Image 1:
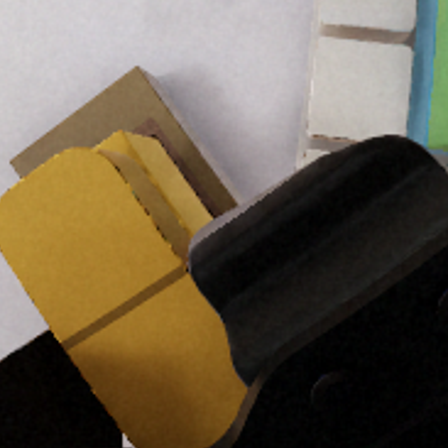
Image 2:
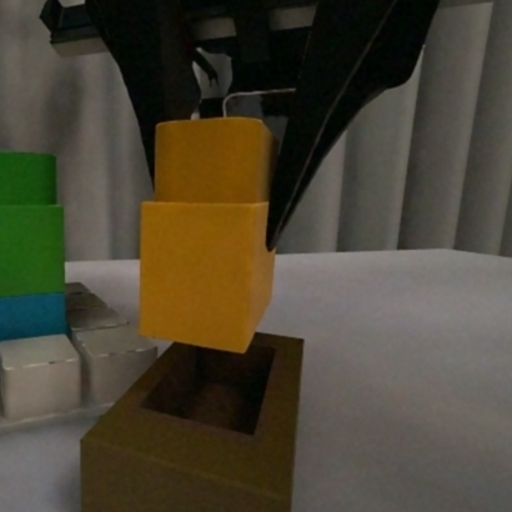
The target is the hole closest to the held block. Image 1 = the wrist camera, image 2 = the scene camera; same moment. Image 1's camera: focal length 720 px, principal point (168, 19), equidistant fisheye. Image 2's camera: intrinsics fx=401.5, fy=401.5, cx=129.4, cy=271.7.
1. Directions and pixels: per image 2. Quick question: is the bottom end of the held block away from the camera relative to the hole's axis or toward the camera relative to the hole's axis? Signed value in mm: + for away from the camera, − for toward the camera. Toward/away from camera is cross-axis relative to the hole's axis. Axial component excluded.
4
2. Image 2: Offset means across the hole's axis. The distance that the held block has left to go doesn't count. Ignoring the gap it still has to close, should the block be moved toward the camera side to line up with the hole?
Yes
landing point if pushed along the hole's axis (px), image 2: (212, 367)
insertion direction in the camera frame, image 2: [-0.01, 0.98, 0.20]
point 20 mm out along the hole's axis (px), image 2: (221, 315)
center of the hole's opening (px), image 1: (175, 256)
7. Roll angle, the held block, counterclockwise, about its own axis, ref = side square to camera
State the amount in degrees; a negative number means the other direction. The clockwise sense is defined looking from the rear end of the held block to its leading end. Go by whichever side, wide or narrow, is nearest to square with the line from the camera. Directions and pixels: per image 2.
-12.4
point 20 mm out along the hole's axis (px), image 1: (161, 265)
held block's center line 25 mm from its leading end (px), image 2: (219, 239)
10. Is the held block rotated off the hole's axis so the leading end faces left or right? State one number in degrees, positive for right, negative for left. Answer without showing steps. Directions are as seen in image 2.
0.0
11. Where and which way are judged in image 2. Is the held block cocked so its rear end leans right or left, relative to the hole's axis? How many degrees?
0.0°
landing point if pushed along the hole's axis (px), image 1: (189, 259)
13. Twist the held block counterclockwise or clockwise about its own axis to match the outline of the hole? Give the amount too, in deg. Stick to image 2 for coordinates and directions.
0.7° counterclockwise
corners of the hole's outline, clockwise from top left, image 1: (68, 196), (154, 132), (287, 314), (195, 375)
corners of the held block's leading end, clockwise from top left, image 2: (137, 335), (197, 289), (271, 297), (244, 354)
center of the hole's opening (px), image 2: (218, 372)
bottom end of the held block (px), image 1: (177, 268)
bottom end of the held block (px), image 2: (215, 313)
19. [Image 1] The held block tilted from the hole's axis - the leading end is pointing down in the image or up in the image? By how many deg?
0.1° down
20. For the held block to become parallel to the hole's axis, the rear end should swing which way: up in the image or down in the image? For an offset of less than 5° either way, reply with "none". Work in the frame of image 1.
none
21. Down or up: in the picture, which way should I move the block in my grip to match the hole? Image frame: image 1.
up
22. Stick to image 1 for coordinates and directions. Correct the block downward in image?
No
